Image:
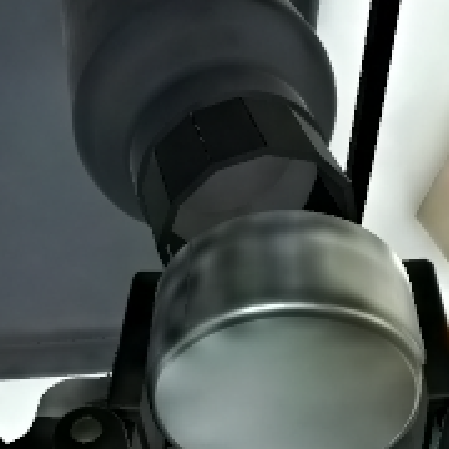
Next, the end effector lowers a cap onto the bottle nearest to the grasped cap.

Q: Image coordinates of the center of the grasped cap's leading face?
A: x=283, y=311

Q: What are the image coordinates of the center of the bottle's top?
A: x=260, y=237

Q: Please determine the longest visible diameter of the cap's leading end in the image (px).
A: 257

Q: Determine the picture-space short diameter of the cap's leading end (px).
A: 184

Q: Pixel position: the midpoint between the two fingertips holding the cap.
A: x=285, y=293

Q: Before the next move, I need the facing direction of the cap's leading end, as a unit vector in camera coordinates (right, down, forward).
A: [-0.01, -0.51, 0.86]

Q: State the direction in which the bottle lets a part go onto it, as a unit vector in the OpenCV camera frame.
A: [-0.26, -0.47, 0.84]

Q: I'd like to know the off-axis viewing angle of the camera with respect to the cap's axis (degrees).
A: 44

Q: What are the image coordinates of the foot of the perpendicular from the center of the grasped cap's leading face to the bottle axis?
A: x=287, y=297

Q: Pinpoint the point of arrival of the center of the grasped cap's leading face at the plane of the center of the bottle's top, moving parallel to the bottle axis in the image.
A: x=257, y=251

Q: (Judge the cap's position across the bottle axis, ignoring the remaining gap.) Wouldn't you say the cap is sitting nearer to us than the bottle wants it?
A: No

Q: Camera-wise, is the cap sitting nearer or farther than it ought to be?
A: farther

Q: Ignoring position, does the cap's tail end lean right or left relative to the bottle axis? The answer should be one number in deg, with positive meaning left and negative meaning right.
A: 14

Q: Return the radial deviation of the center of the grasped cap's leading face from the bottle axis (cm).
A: 0.37
